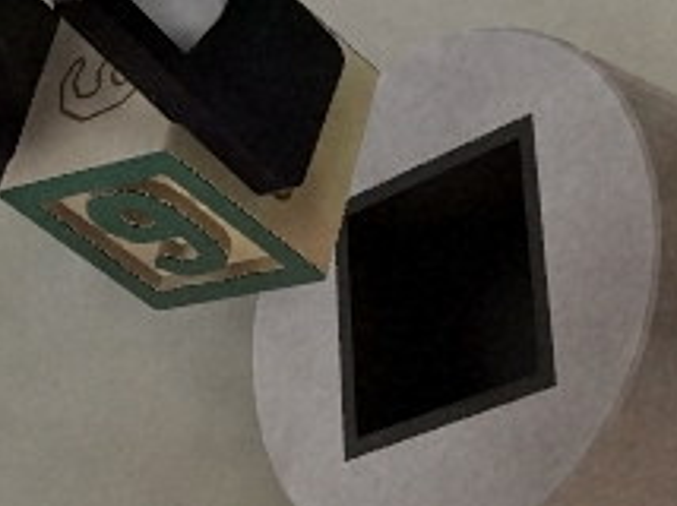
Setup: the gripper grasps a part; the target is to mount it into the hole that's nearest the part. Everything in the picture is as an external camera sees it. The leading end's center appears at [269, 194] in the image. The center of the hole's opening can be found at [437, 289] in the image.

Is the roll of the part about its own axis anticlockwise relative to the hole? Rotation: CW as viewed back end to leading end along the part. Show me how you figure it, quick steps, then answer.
Across its leading end, its midline runs from [240, 296] to [296, 96]
Matched to the hole, that would run from [253, 293] to [283, 100]
So it's rolled about 8° clockwise
Answer: no

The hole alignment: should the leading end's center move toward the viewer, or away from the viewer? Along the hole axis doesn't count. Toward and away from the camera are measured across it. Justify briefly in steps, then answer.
Leading end at [269, 194], hole at [437, 289]
Gap along the axis ≈ 32.3 mm
Pushed straight in, it lands at [443, 257]
Its miss has a component of 4.9 px away from the viewer
Scale that way ≈ 5.06 px/mm
Offset = 4.9 / 5.06 = 1.0 mm
Answer: toward

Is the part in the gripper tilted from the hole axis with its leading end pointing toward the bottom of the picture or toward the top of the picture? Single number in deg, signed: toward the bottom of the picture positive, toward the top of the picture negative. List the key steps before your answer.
Leading end at [269, 194]
30 mm back along its center line: [111, 68]
If it were straight, that would be at [85, 127]
The difference has a component of 64.6 px toward the top of the picture
At about 8.33 px/mm, that's 64.6 / 8.33 = 7.8 mm
Its back end leans asin(7.8 / 30) = 15° that way, so its leading end points toward the bottom of the picture
Answer: 15

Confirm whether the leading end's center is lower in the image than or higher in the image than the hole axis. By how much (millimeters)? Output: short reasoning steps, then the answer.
Leading end at [269, 194], hole at [437, 289]
Gap along the axis ≈ 32.3 mm
Pushed straight in, it lands at [443, 257]
Its miss has a component of 32.4 px toward the top of the picture
Scale that way ≈ 7.34 px/mm
Offset = 32.4 / 7.34 = 4.4 mm
Answer: 4.4 mm higher
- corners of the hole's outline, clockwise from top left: [346, 215], [519, 136], [539, 372], [356, 439]
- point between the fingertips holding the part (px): [201, 151]
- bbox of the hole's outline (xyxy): [346, 136, 539, 439]
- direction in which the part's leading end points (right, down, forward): [0.64, 0.52, 0.57]
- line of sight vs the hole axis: 47°
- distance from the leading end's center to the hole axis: 4.5 mm
